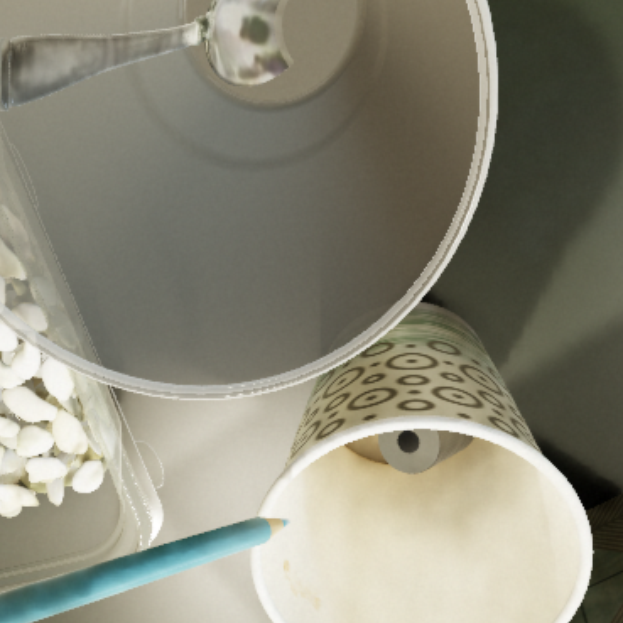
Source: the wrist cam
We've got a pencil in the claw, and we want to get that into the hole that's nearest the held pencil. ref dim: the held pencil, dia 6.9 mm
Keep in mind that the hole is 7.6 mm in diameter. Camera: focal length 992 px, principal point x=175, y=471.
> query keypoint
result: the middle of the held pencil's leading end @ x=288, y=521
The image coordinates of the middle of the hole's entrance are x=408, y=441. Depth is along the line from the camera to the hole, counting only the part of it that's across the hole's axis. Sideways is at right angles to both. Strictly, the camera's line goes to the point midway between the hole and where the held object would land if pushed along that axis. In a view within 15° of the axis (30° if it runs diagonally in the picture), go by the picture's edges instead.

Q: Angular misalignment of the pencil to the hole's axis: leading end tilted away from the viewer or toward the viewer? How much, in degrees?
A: away, 4°
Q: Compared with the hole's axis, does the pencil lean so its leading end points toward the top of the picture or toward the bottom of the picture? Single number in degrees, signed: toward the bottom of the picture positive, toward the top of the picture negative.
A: 5
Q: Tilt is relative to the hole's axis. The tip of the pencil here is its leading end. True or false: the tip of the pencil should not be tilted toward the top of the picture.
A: False
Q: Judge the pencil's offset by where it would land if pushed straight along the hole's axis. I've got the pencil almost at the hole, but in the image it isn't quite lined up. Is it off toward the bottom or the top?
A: bottom
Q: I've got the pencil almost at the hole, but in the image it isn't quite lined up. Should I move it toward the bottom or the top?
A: top
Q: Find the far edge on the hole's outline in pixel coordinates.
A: x=398, y=446
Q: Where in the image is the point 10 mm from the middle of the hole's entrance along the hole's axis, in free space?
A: x=395, y=448
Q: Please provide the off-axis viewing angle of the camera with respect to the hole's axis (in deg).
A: 27°
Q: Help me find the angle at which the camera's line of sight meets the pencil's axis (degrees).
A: 32°
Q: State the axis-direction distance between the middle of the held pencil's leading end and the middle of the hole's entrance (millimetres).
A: 78 mm
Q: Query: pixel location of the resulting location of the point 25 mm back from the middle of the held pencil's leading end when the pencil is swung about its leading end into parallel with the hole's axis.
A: x=235, y=548
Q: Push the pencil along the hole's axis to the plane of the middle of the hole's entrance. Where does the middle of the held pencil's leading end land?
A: x=413, y=456
